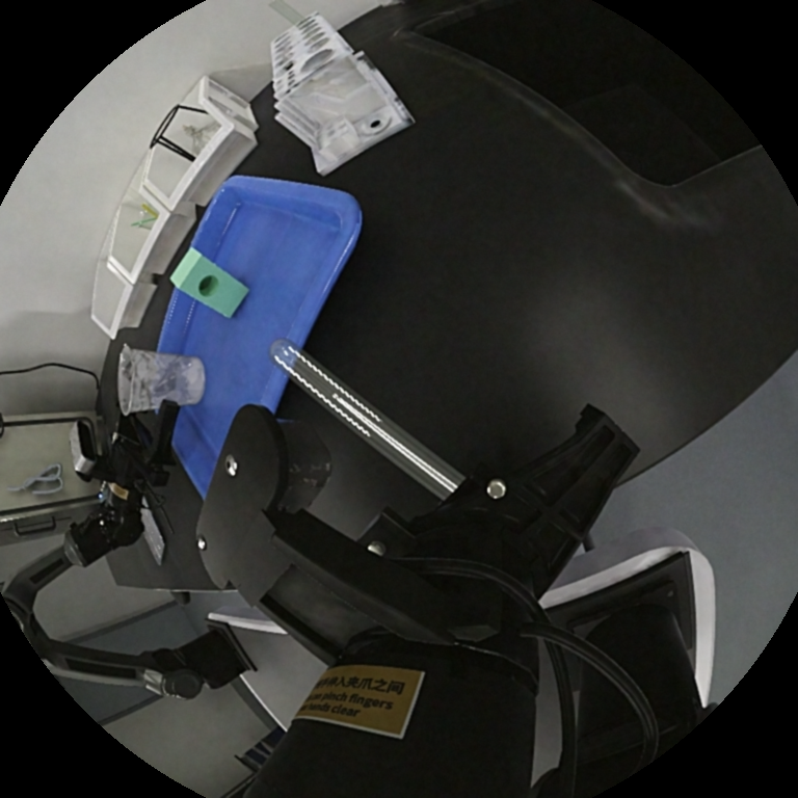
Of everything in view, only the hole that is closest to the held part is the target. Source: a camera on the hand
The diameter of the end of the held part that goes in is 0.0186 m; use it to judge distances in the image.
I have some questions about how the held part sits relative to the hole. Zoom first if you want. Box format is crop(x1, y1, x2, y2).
crop(180, 220, 390, 430)
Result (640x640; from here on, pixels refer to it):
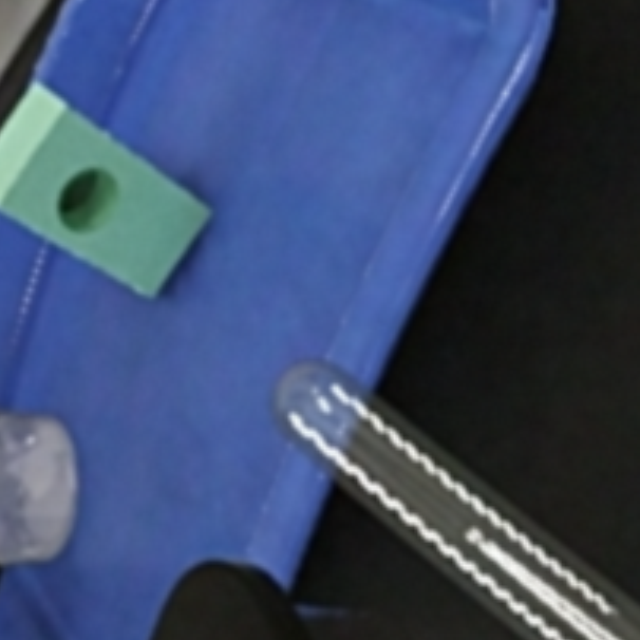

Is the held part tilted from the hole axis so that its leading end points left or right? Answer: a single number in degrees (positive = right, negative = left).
-6

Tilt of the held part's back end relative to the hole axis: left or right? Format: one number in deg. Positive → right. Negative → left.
6

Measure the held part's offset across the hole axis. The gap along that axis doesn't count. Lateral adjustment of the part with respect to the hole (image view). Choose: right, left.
Right

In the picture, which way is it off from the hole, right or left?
left

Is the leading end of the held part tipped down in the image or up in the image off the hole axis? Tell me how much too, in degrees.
Up, 16°

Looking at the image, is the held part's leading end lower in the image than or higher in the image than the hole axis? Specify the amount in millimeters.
Higher, 11.8 mm

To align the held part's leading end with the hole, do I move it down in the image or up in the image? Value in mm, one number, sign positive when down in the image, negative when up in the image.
11.8

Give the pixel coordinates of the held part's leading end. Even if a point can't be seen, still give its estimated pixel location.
(285, 378)

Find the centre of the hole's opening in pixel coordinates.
(88, 201)

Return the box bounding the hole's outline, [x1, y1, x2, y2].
[57, 168, 119, 233]

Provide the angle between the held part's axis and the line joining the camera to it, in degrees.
62°

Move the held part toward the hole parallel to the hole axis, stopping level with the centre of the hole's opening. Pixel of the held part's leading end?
(64, 179)

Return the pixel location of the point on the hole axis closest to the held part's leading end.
(315, 403)
